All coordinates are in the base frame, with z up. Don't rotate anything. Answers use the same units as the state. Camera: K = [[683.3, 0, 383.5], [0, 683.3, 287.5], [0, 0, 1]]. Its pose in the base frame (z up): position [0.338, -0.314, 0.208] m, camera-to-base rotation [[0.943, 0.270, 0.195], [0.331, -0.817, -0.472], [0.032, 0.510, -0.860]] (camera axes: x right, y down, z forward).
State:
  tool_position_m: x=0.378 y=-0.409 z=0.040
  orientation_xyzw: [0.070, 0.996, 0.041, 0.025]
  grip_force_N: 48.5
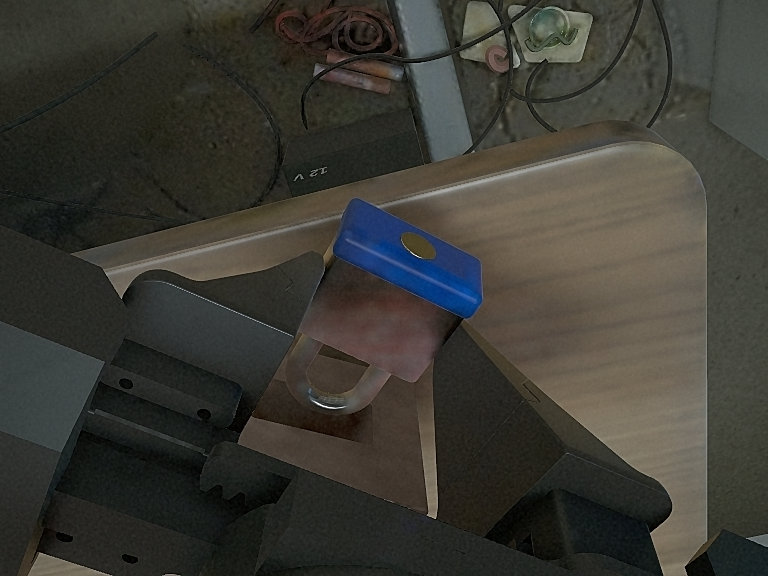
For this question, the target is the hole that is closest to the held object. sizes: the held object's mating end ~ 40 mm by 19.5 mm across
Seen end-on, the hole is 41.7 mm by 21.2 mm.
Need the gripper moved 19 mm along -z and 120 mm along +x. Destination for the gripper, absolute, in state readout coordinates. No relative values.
x=0.498 y=-0.409 z=0.021
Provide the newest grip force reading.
48.5 N
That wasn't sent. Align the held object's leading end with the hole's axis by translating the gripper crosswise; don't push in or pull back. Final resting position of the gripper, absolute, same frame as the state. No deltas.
x=0.379 y=-0.409 z=0.035
